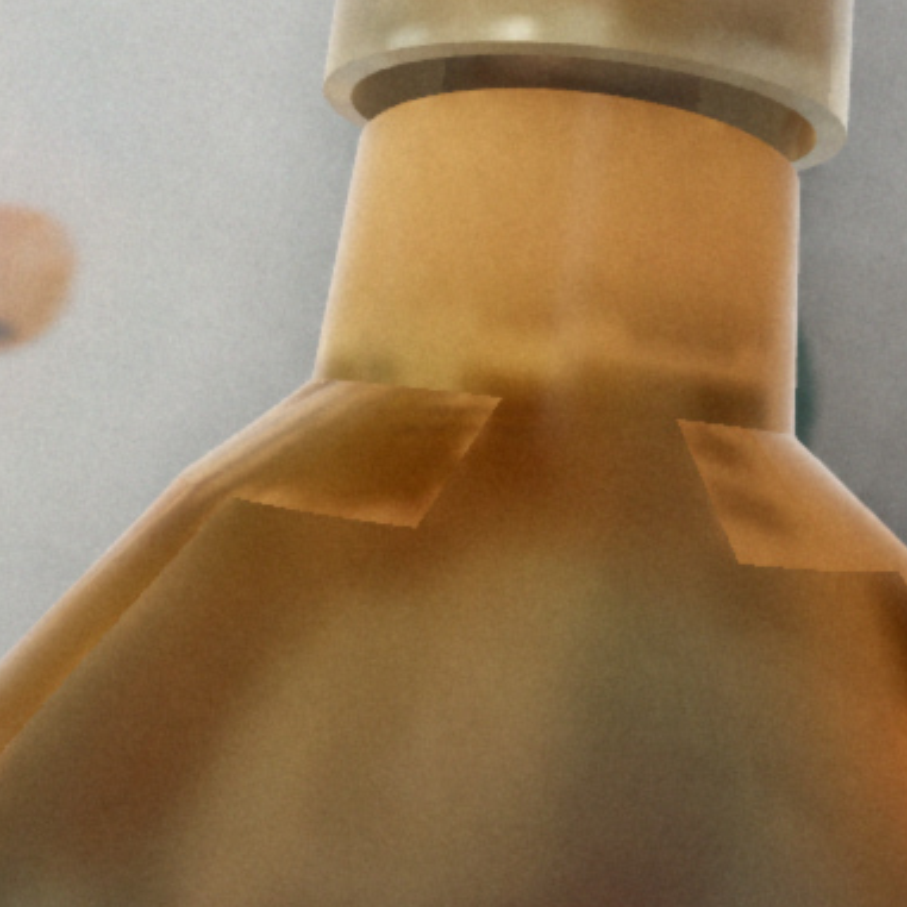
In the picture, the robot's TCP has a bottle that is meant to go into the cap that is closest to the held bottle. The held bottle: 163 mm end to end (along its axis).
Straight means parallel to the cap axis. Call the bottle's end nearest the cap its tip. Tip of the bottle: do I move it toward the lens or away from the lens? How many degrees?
Toward the lens, 8.0°

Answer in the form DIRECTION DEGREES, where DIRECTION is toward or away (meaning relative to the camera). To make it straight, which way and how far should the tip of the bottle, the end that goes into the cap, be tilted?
toward 8.0

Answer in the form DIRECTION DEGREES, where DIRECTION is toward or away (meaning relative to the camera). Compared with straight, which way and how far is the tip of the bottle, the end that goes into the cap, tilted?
away 8.0

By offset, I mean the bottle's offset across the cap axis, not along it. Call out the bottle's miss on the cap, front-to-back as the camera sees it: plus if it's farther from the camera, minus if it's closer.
+1.9 mm

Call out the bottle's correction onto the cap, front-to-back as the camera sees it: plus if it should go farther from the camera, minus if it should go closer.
-1.9 mm

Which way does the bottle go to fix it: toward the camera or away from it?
Toward the camera, 1.9 mm.
